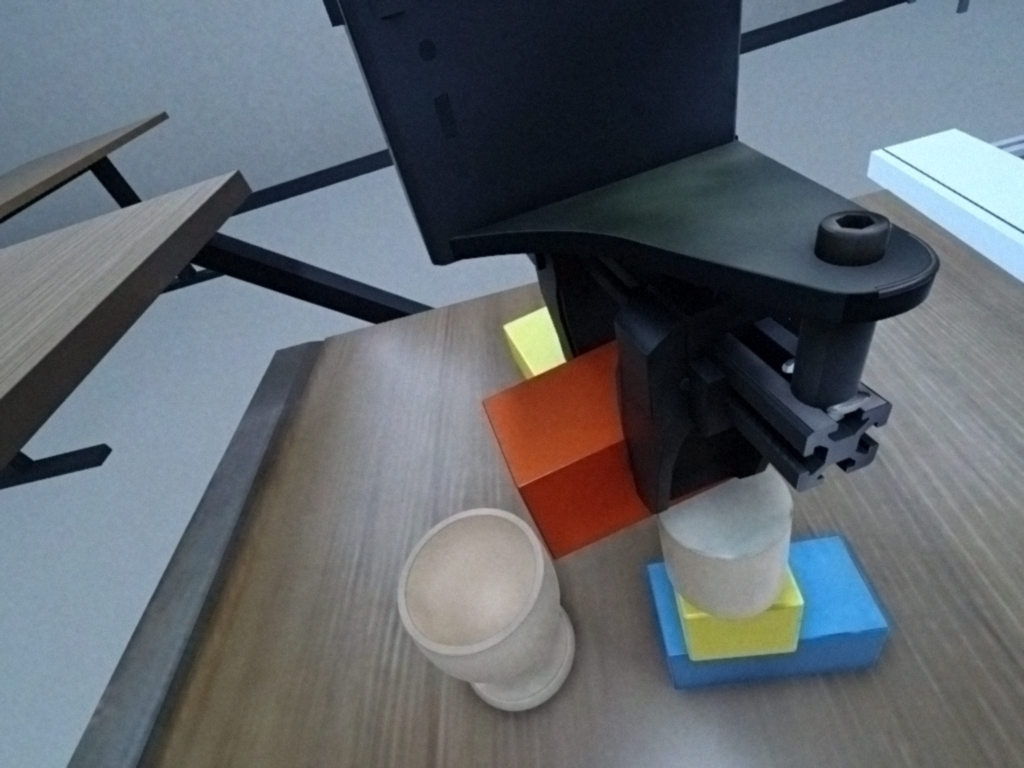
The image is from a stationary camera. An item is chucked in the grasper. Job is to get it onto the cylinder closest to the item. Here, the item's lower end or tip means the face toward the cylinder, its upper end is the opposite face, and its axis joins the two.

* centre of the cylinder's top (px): (720, 498)
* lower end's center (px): (643, 463)
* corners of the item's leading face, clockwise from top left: (516, 472), (716, 380), (791, 452), (554, 562)
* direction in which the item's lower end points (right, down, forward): [0.30, 0.71, 0.64]
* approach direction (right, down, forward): [0.28, 0.72, 0.64]
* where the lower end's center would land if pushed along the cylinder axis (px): (643, 466)
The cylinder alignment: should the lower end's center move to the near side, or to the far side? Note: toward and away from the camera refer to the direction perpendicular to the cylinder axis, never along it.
near side
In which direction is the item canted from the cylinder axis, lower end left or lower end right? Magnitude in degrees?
1.5° right
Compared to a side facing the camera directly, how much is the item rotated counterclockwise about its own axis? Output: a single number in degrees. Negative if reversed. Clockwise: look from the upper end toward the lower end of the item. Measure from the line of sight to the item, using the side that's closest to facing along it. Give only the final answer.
+17.6
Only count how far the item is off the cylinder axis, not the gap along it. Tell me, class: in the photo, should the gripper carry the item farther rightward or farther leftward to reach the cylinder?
It should carry it farther rightward.
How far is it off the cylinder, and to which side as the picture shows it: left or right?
16.7 mm to the left
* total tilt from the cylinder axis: 1.5°
